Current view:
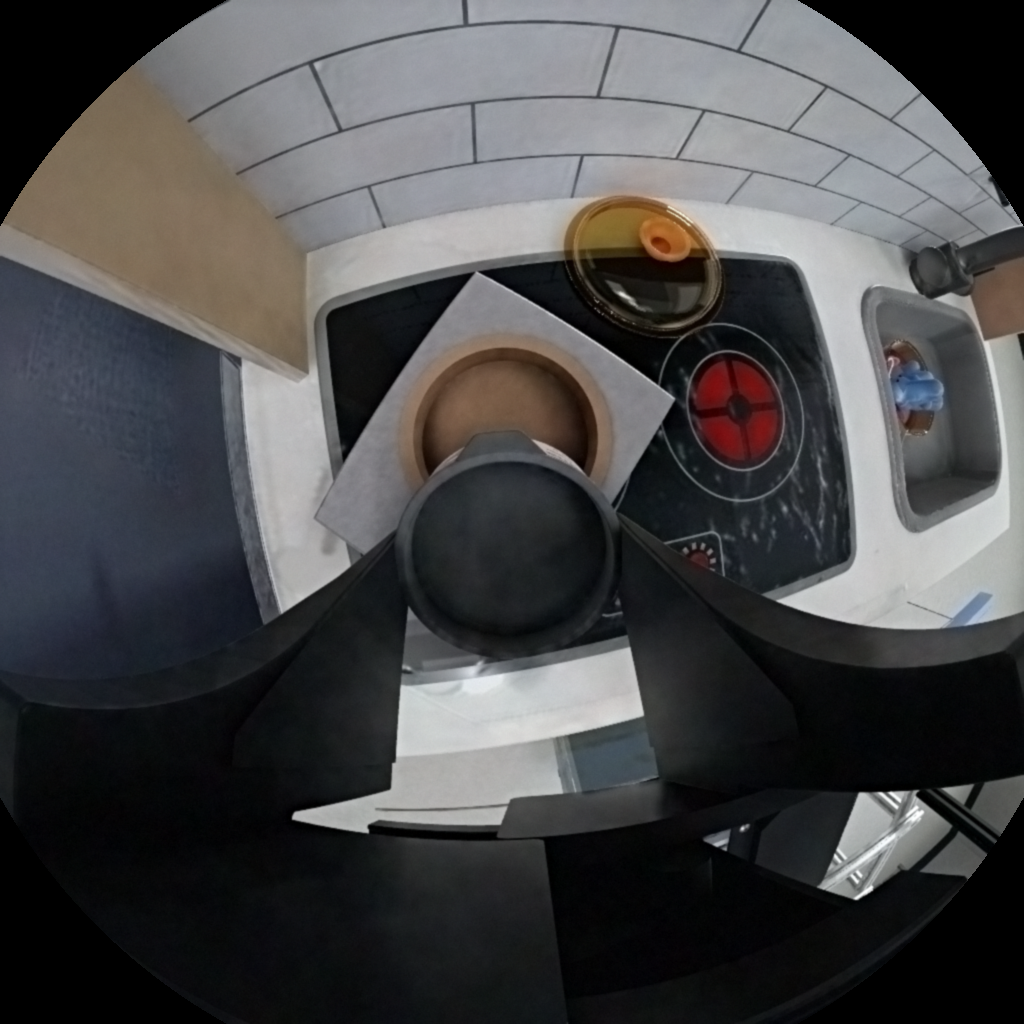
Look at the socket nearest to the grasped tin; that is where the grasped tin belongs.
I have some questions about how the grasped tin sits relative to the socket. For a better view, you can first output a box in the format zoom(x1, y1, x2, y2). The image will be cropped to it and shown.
zoom(250, 350, 780, 880)
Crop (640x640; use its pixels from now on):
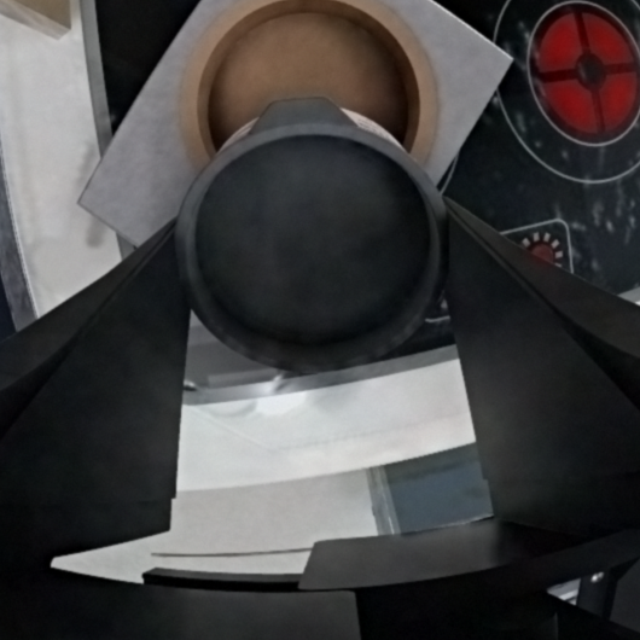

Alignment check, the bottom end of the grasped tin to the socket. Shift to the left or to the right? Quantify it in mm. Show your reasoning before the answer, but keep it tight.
Bottom at (312, 218), socket at (308, 104)
Gap along the axis ≈ 8.6 mm
Pushed straight in, it lands at (311, 215)
Its miss has a component of 2.9 px to the right
Scale that way ≈ 3.33 px/mm
Offset = 2.9 / 3.33 = 0.9 mm
=> 0.9 mm left

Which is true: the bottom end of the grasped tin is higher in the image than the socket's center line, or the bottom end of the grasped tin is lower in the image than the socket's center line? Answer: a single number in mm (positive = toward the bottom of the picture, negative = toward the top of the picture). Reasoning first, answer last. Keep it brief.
Bottom at (312, 218), socket at (308, 104)
Gap along the axis ≈ 8.6 mm
Pushed straight in, it lands at (311, 215)
Its miss has a component of 111.1 px toward the bottom of the picture
Scale that way ≈ 3.33 px/mm
Offset = 111.1 / 3.33 = 33.4 mm
=> 33.4

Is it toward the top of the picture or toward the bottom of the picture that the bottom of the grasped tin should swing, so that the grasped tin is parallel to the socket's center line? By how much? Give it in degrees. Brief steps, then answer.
Bottom at (312, 218)
20 mm back along its center line: (312, 247)
If it were straight, that would be at (313, 228)
The difference has a component of 20.0 px toward the bottom of the picture
At about 4.03 px/mm, that's 20.0 / 4.03 = 5.0 mm
Its top leans asin(5.0 / 20) = 14° that way, so its bottom points toward the top of the picture
=> 14° down

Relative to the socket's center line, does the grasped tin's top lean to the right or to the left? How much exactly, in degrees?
0°
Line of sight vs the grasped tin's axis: 21°
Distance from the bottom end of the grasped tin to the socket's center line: 33.4 mm
